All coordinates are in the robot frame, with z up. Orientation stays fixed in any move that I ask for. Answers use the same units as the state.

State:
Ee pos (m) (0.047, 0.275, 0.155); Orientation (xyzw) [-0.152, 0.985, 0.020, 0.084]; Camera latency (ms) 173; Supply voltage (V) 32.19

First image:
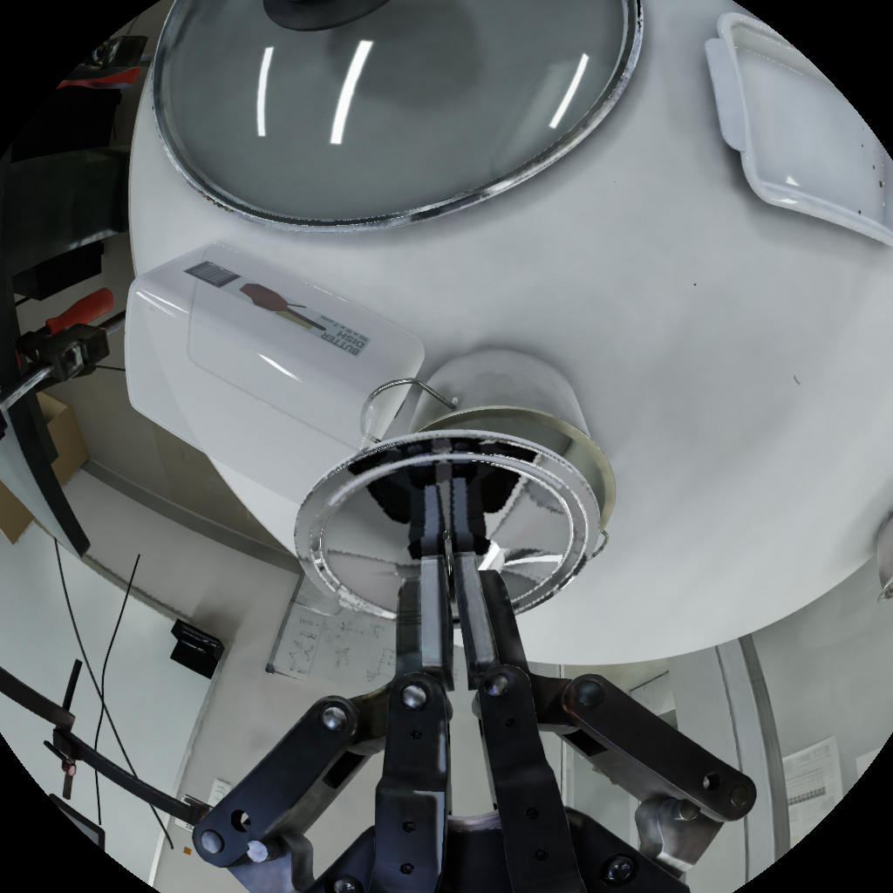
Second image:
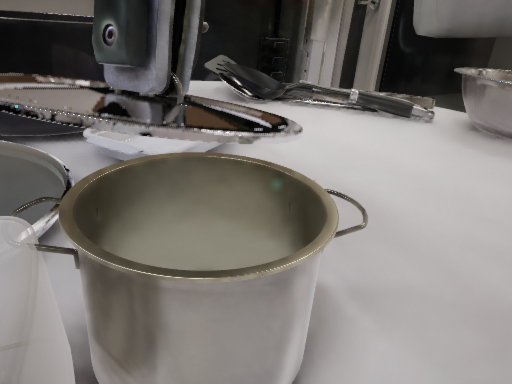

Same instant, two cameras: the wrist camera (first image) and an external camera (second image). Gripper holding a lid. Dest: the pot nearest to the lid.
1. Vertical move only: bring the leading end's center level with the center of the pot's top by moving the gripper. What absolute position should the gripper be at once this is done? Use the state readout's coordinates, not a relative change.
(0.047, 0.275, 0.123)
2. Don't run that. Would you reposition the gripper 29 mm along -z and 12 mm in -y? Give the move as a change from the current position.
(0.000, -0.012, -0.029)
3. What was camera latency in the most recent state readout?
173 ms
